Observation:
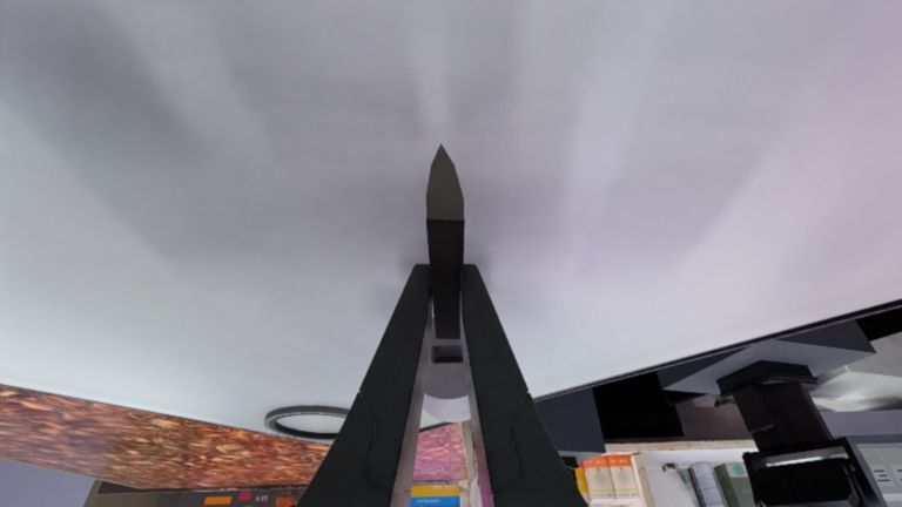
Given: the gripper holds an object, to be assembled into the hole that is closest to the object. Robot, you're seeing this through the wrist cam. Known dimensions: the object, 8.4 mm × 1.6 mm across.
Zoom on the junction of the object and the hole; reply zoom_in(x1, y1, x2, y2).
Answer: zoom_in(380, 290, 510, 420)
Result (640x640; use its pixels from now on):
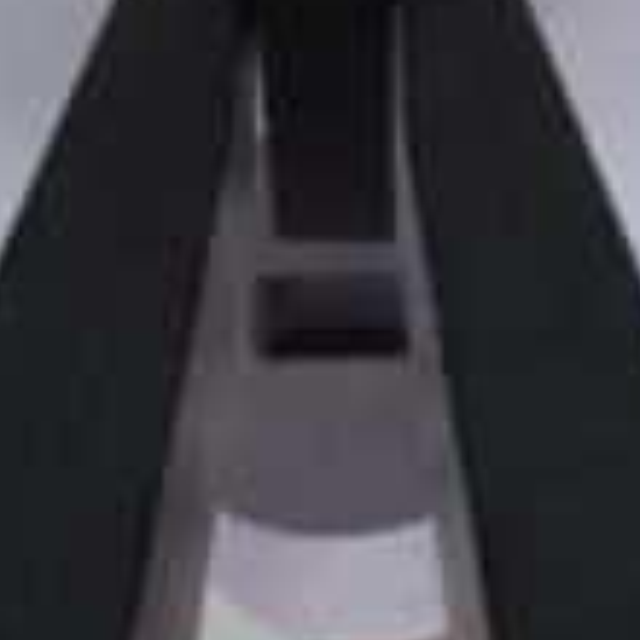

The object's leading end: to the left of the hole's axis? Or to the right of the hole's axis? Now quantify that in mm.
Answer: right, 0.8 mm

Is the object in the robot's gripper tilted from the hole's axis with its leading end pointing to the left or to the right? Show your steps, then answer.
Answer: Leading end at (335, 232)
20 mm back along its center line: (332, 90)
If it were straight, that would be at (310, 88)
The difference has a component of 21.2 px to the right
At about 16.77 px/mm, that's 21.2 / 16.77 = 1.3 mm
Its back end leans asin(1.3 / 20) = 4° that way, so its leading end points to the left
So: left

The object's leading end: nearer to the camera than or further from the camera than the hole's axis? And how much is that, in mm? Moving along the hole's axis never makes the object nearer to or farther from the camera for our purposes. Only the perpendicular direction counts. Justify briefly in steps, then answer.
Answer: Leading end at (335, 232), hole at (339, 314)
Gap along the axis ≈ 23.9 mm
Pushed straight in, it lands at (358, 366)
Its miss has a component of 54.3 px nearer to the camera
Scale that way ≈ 12.15 px/mm
Offset = 54.3 / 12.15 = 4.5 mm
So: nearer, 4.5 mm

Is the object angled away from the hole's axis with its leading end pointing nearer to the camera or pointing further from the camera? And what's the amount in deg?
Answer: further, 1°
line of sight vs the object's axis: 25°
